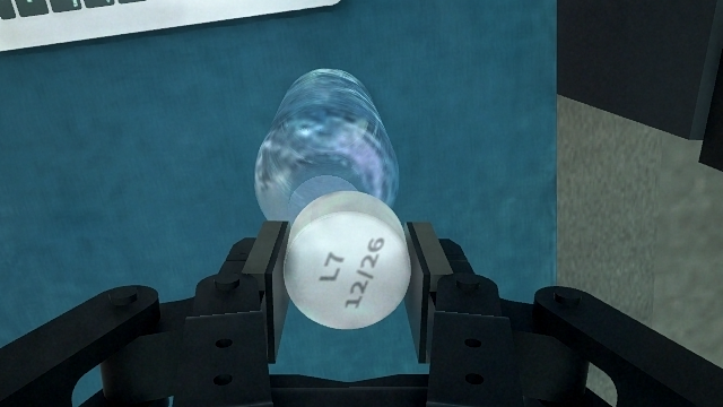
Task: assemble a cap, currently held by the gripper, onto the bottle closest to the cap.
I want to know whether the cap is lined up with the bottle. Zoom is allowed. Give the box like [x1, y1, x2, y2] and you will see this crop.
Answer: [250, 140, 480, 370]
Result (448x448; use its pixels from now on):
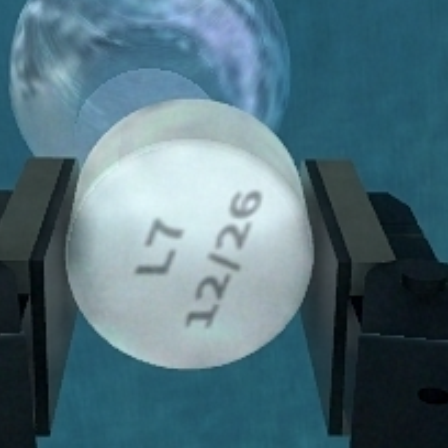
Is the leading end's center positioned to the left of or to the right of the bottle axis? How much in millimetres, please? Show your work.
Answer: Leading end at (189, 207), bottle at (149, 142)
Gap along the axis ≈ 35.5 mm
Pushed straight on, it lands at (181, 126)
Its miss has a component of 32.9 px right
Scale that way ≈ 5.82 px/mm
Offset = 32.9 / 5.82 = 5.7 mm
So: right, 5.7 mm
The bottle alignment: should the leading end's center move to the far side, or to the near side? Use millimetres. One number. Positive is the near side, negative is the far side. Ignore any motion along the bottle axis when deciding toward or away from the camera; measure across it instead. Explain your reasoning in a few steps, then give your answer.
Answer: Leading end at (189, 207), bottle at (149, 142)
Gap along the axis ≈ 35.5 mm
Pushed straight on, it lands at (181, 126)
Its miss has a component of 14.0 px to the near side
Scale that way ≈ 5.52 px/mm
Offset = 14.0 / 5.52 = 2.5 mm
So: -2.5
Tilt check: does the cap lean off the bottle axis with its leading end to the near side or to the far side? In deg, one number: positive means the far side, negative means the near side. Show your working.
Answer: Leading end at (189, 207)
10 mm back along its center line: (190, 235)
If it were straight, that would be at (192, 237)
The difference has a component of 1.7 px to the near side
At about 6.94 px/mm, that's 1.7 / 6.94 = 0.2 mm
Its tail end leans asin(0.2 / 10) = 1° that way, so its leading end points to the far side
So: 1
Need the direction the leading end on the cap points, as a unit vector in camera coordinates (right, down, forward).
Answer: [-0.04, -0.30, 0.95]
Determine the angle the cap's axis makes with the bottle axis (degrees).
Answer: 2 deg
